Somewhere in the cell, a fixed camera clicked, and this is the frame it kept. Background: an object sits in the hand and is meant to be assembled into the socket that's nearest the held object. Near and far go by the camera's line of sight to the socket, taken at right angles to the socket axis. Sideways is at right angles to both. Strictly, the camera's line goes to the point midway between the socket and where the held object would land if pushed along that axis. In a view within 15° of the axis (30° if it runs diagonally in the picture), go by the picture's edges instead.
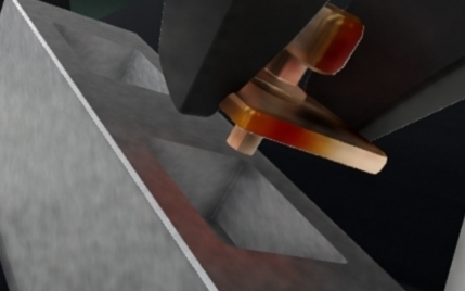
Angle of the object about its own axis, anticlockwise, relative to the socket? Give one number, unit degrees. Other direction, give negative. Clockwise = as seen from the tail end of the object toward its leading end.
-7

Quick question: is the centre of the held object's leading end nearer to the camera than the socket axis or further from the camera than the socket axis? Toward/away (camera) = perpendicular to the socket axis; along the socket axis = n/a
Nearer

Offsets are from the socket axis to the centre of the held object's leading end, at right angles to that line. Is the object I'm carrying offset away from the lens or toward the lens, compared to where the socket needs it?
It's offset toward the lens.

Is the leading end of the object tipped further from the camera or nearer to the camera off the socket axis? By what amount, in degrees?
Nearer, 1°

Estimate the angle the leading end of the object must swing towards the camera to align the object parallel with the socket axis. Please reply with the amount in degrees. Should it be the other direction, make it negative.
-1

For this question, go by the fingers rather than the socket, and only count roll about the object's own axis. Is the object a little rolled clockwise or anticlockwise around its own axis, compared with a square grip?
Clockwise

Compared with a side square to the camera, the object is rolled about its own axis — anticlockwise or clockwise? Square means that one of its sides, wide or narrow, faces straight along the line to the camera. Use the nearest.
Anticlockwise

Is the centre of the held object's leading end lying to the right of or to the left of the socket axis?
Left

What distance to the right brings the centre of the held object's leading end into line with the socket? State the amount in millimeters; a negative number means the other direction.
2.9
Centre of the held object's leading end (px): (239,147)
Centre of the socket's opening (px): (237,195)
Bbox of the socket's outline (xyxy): [137, 133, 351, 264]
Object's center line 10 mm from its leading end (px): (281,75)
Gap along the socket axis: 6.3 mm
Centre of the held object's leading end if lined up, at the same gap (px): (262,154)
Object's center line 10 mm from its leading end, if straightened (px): (281,75)
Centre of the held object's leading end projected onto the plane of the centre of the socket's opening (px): (216,188)
